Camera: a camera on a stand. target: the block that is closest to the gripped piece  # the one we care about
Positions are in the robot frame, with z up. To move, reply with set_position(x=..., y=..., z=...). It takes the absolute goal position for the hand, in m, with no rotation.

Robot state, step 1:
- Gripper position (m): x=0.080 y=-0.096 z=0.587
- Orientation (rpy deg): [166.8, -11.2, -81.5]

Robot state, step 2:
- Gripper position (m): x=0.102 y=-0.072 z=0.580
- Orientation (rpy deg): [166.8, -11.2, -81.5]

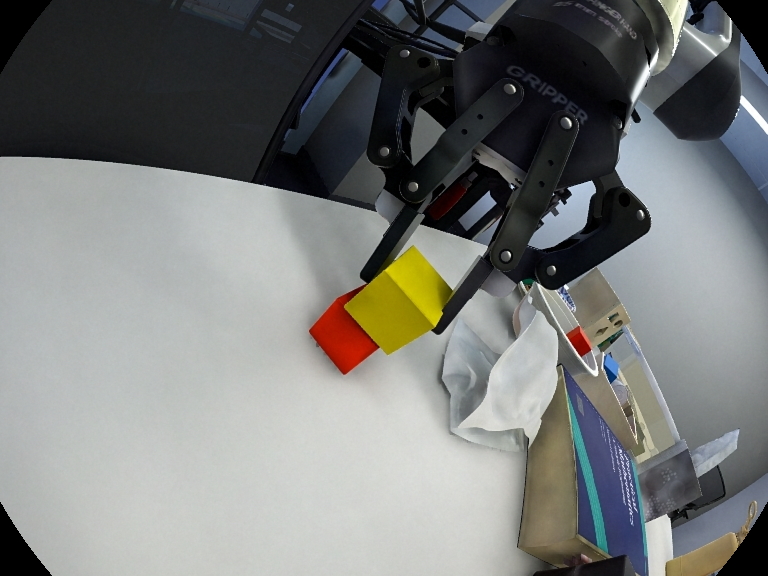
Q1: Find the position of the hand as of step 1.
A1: x=0.080 y=-0.096 z=0.587

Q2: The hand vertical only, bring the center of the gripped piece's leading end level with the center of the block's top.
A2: set_position(x=0.102, y=-0.072, z=0.577)

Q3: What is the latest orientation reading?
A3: [166.8, -11.2, -81.5]
